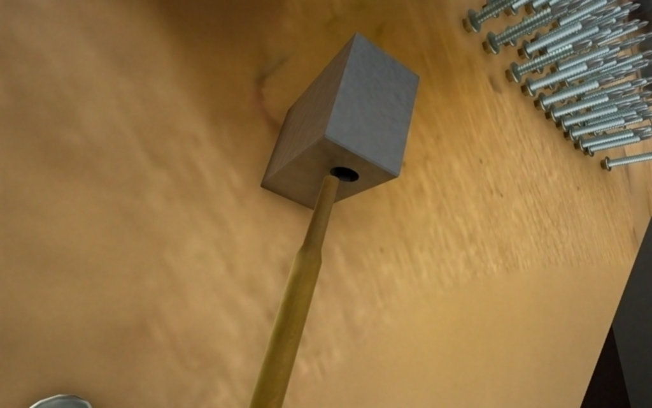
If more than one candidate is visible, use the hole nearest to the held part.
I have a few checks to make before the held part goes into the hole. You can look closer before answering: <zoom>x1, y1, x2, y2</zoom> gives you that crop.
<zoom>230, 160, 420, 350</zoom>
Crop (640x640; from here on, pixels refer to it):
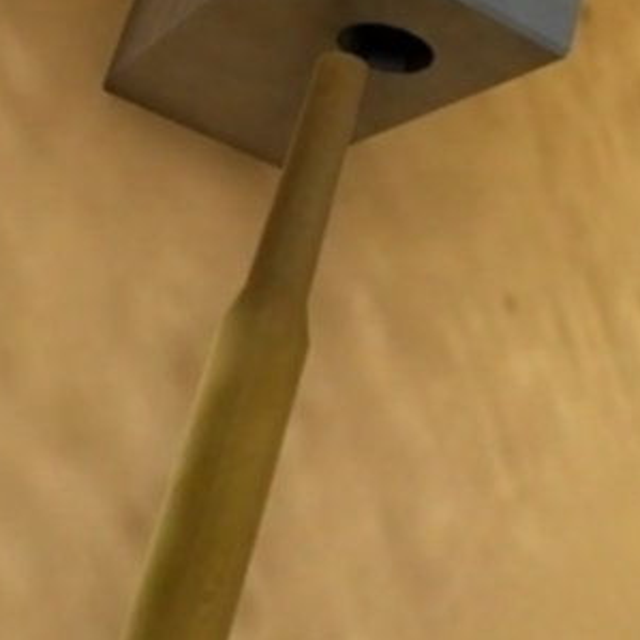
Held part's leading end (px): (343, 62)
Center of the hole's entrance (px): (384, 49)
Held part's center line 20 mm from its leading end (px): (262, 339)
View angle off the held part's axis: 70°
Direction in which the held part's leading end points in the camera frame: [0.27, -0.92, 0.27]
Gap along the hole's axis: 1.8 mm
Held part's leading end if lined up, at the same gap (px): (378, 71)
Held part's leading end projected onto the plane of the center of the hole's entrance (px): (349, 39)
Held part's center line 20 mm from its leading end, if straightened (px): (265, 336)

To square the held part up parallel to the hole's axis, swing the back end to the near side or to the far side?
Near side

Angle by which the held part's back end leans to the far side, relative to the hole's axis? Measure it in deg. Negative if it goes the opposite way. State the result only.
5

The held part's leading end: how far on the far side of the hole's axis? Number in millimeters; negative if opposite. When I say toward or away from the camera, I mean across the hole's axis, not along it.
0.0

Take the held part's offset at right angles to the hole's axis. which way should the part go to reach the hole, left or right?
right

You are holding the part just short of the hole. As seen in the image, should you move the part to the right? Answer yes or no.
Yes
